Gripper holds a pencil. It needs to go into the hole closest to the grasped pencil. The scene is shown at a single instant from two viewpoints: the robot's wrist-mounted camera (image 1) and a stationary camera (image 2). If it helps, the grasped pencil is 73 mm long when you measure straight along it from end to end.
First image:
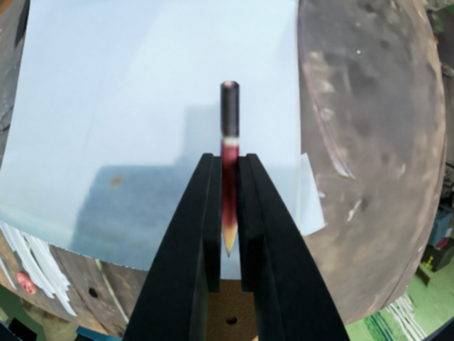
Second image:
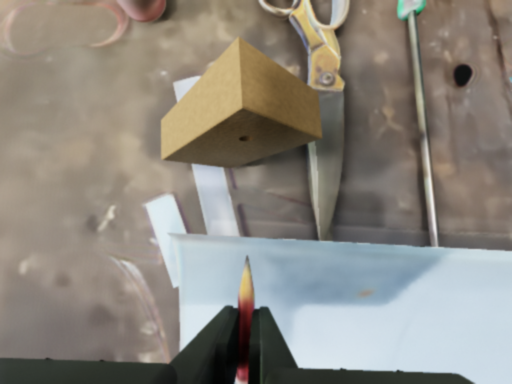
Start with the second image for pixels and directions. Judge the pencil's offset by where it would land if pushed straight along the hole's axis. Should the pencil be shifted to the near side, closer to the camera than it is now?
No
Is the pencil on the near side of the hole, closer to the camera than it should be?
Yes
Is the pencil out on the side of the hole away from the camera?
No
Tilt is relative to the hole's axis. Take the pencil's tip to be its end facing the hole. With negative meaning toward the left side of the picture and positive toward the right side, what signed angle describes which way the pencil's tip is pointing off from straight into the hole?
+5°
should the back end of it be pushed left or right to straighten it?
right
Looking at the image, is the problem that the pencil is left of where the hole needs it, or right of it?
It's left of it.
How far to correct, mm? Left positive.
-2.3 mm
